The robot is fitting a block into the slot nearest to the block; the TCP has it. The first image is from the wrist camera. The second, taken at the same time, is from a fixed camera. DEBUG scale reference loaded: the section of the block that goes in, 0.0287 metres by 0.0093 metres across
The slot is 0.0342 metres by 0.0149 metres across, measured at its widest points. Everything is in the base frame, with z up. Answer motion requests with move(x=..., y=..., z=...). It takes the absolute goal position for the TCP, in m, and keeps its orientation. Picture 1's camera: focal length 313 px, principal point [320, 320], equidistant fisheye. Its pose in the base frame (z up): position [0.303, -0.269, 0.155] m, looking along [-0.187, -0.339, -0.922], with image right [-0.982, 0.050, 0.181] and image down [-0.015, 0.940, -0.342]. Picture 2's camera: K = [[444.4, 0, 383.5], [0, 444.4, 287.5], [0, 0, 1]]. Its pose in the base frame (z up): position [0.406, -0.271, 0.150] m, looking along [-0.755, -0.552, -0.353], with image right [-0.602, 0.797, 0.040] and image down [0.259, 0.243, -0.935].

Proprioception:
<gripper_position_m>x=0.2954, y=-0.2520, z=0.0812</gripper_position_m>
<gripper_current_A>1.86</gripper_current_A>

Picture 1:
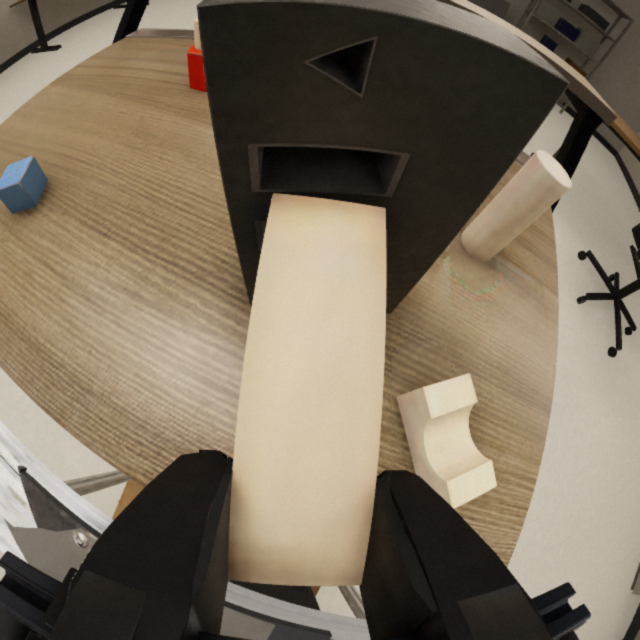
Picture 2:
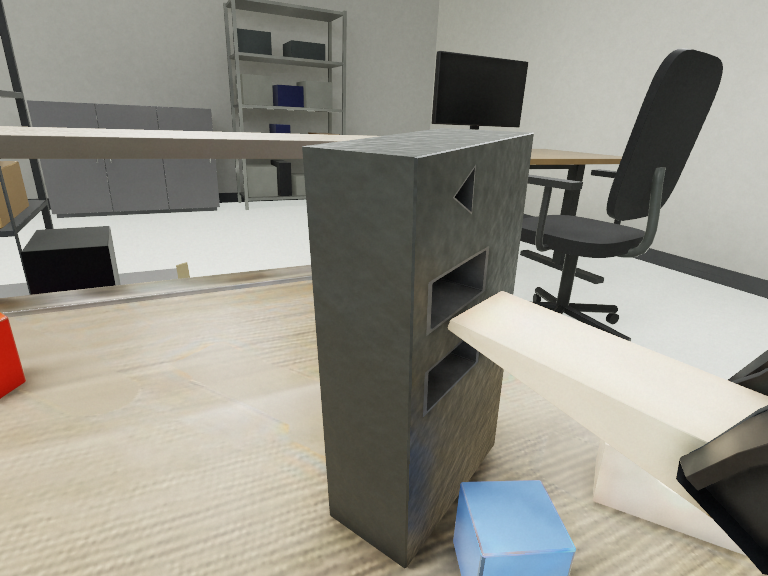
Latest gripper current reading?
1.86 A

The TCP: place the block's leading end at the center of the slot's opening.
move(x=0.2967, y=-0.2571, z=0.0871)

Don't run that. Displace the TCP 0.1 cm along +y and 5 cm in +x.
move(x=0.3454, y=-0.2510, z=0.0812)
